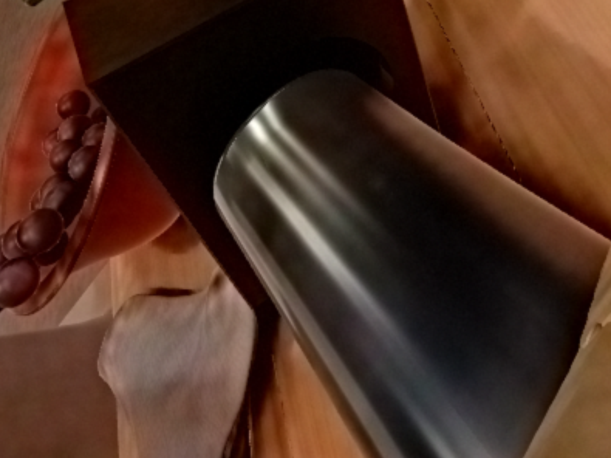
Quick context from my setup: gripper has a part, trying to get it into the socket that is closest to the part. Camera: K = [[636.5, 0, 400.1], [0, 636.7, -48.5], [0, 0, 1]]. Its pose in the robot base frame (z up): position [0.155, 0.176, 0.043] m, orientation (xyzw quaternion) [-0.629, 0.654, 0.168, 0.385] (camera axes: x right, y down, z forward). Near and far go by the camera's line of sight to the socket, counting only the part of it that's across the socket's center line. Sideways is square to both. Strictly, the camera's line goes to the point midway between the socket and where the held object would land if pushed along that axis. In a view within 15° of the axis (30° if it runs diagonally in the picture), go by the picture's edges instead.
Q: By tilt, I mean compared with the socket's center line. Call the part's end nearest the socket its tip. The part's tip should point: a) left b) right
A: b
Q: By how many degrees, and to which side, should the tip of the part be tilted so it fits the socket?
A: 9° to the right
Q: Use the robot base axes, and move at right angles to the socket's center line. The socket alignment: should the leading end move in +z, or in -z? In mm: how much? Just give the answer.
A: 10.1 mm -z
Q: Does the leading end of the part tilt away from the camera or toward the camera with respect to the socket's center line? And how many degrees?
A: 13° toward
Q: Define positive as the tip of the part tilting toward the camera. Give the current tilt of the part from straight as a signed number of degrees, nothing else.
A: 13
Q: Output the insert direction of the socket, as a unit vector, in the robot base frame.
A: [0.56, 0.83, 0.00]
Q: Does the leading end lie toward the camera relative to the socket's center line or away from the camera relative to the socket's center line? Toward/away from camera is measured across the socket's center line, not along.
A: toward
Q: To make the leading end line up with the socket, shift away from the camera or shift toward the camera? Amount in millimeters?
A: 6.4 mm away
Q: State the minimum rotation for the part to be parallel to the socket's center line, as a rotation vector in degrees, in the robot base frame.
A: [-13, 8, 1]
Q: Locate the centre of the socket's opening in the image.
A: (313, 119)
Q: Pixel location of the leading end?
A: (289, 140)
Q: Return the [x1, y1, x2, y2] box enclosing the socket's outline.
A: [220, 37, 393, 197]
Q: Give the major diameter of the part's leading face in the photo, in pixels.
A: 187
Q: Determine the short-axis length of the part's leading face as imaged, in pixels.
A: 91
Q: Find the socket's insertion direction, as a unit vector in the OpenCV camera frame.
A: [-0.53, -0.40, 0.75]
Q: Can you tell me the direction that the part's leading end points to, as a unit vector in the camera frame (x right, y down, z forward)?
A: [-0.69, -0.47, 0.55]
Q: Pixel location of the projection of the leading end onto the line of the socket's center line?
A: (324, 135)
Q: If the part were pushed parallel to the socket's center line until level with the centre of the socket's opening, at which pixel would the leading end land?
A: (279, 124)
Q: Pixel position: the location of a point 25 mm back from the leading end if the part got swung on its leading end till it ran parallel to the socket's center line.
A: (331, 206)
